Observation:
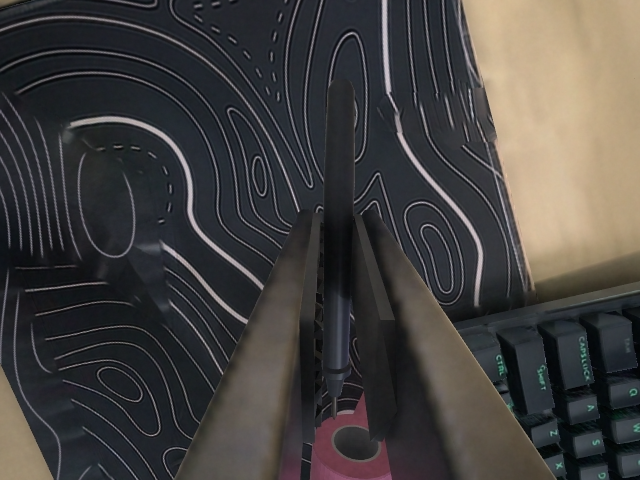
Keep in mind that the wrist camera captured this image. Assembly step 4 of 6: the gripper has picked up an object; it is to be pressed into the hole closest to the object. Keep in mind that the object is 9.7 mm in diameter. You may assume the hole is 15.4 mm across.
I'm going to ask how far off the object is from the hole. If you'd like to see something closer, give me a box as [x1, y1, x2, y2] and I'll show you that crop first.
[180, 220, 440, 480]
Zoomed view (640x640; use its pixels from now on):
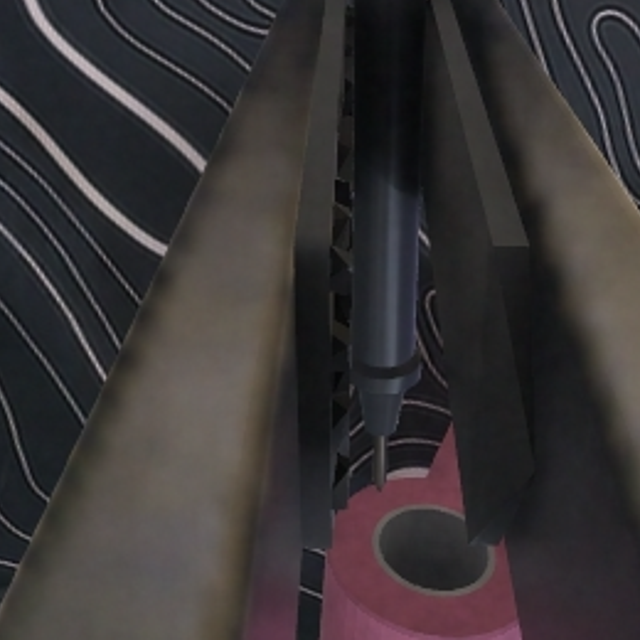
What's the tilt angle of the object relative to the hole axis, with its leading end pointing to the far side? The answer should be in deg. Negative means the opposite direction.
6
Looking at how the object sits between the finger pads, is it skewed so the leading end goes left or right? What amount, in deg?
0 deg
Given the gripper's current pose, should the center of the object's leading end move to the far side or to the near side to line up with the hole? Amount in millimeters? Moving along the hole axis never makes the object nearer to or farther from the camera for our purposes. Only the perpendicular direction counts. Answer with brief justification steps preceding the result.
Leading end at [379, 493], hole at [433, 546]
Gap along the axis ≈ 13.3 mm
Pushed straight in, it lands at [372, 586]
Its miss has a component of 49.1 px to the near side
Scale that way ≈ 5.55 px/mm
Offset = 49.1 / 5.55 = 8.8 mm
Answer: 8.8 mm to the far side
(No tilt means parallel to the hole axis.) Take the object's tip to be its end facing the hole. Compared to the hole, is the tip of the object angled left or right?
Right.
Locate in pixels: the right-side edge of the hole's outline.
[488, 555]
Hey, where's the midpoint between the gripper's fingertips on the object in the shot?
[385, 80]
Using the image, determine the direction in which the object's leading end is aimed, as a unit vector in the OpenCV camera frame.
[-0.01, 0.98, 0.21]
